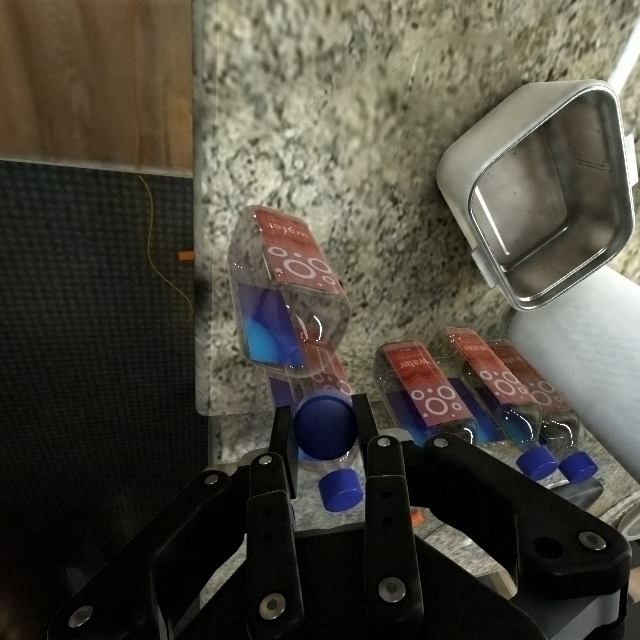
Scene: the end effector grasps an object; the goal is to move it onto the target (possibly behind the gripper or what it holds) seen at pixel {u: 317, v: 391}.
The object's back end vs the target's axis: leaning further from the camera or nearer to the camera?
Nearer
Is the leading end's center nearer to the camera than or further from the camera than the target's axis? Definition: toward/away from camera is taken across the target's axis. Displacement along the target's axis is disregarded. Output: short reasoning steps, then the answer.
Leading end at (326, 419), target at (317, 391)
Gap along the axis ≈ 14.2 mm
Pushed straight on, it lands at (318, 397)
Its miss has a component of 6.7 px further from the camera
Scale that way ≈ 1.22 px/mm
Offset = 6.7 / 1.22 = 5.5 mm
=> Further
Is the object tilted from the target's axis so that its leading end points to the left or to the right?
Right
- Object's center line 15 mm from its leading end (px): (325, 427)
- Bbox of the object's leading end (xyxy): [295, 388, 357, 450]
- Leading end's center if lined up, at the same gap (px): (324, 412)
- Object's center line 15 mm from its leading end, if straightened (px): (334, 444)
